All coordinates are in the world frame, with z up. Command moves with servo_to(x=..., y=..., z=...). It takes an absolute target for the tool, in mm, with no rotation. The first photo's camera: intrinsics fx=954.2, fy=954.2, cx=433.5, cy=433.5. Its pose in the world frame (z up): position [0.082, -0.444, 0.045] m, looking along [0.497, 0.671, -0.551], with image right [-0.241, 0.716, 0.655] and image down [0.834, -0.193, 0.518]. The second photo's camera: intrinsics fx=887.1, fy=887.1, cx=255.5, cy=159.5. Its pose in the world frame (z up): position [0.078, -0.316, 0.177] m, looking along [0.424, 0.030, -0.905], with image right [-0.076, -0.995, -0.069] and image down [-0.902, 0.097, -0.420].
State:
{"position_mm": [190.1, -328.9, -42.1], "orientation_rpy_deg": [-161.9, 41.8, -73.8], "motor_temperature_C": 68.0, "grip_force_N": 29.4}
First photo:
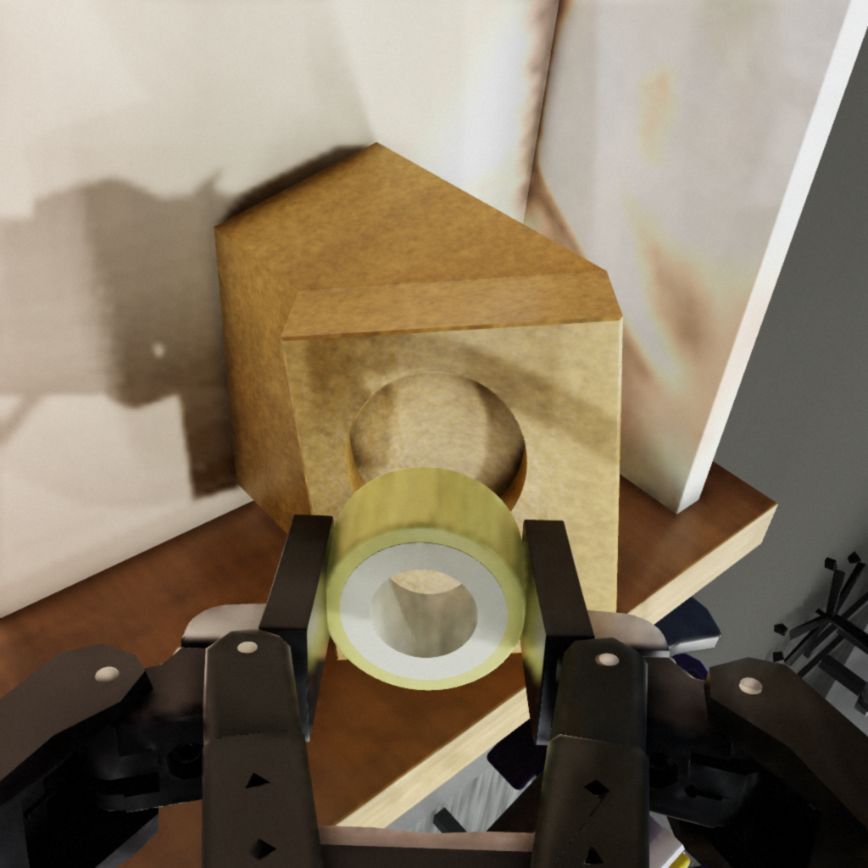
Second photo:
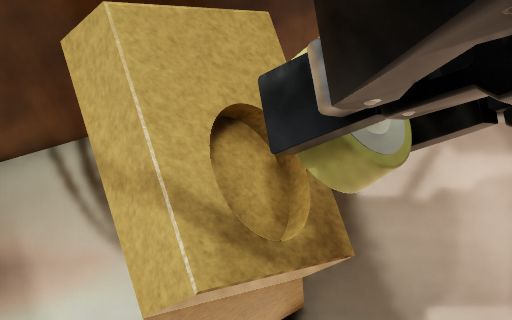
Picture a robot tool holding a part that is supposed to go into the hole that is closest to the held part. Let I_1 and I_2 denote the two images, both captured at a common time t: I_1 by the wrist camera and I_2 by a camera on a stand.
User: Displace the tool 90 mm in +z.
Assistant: servo_to(x=190.1, y=-328.9, z=47.9)
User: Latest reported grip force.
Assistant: 29.4 N
